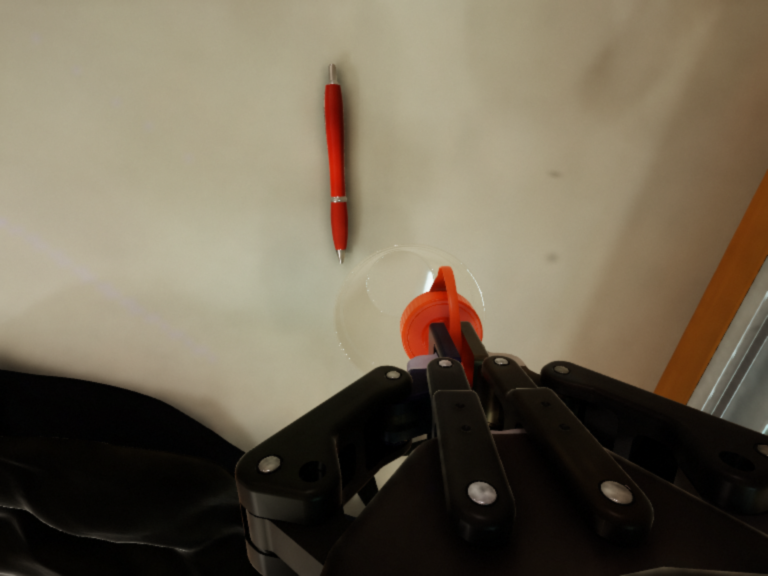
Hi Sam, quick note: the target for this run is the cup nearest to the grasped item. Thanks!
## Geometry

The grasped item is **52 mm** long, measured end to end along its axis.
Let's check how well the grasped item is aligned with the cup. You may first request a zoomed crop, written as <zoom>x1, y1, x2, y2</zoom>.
<zoom>220, 160, 600, 540</zoom>
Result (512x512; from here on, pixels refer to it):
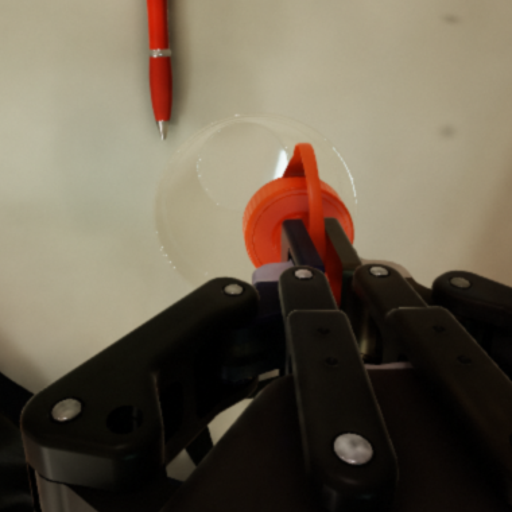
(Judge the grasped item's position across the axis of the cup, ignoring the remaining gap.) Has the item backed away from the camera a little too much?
No
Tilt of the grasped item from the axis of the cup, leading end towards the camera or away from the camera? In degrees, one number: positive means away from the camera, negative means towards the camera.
0
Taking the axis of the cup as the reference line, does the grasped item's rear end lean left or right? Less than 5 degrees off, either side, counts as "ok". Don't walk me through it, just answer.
ok
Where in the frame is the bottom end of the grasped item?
(294, 222)
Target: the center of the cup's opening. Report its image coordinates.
(255, 215)
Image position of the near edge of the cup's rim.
(223, 122)
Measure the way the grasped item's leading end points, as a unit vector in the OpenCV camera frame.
[-0.01, -0.29, 0.96]
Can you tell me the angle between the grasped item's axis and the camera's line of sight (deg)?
24
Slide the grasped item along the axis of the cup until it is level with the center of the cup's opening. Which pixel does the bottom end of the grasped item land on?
(285, 200)
